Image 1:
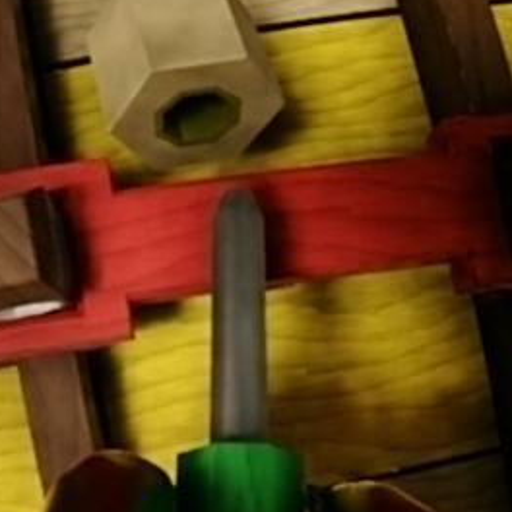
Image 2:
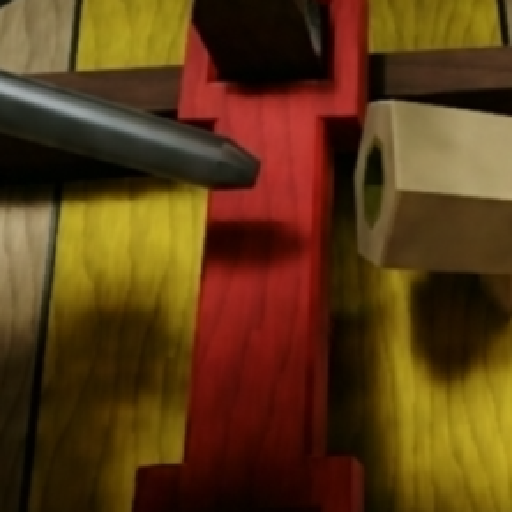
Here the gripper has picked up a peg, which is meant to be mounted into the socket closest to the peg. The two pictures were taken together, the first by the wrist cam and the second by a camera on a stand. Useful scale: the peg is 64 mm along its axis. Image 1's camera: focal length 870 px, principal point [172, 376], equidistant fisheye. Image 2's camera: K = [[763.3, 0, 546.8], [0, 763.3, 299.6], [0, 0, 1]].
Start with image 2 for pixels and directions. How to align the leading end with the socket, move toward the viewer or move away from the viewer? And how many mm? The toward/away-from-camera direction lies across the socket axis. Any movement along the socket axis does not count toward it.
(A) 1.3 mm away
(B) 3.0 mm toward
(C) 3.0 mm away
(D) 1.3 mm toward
C

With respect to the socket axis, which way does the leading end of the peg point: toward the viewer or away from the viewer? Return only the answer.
toward

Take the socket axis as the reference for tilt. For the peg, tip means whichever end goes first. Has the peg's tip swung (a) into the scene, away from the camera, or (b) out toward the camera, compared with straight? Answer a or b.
b

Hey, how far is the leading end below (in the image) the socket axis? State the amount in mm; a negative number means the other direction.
+0.4

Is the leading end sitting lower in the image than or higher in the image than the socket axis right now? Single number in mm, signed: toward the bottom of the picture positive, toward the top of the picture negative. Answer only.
+0.4

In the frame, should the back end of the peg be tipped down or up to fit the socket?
down
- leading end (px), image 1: [236, 193]
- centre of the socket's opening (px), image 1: [198, 117]
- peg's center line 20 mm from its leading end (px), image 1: [238, 322]
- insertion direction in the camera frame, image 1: [-0.21, -0.90, 0.38]
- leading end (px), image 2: [258, 174]
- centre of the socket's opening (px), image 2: [373, 182]
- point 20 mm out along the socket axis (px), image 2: [229, 169]
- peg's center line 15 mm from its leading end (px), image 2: [138, 140]
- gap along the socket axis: 16.5 mm
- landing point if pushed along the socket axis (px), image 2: [377, 185]
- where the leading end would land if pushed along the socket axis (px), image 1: [209, 105]

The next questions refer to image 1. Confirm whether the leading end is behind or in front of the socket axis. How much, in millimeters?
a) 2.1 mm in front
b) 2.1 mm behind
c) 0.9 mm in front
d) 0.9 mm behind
a

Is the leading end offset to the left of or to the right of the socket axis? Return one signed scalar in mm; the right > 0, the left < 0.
+2.2

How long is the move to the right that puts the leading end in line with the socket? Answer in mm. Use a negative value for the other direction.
-2.2
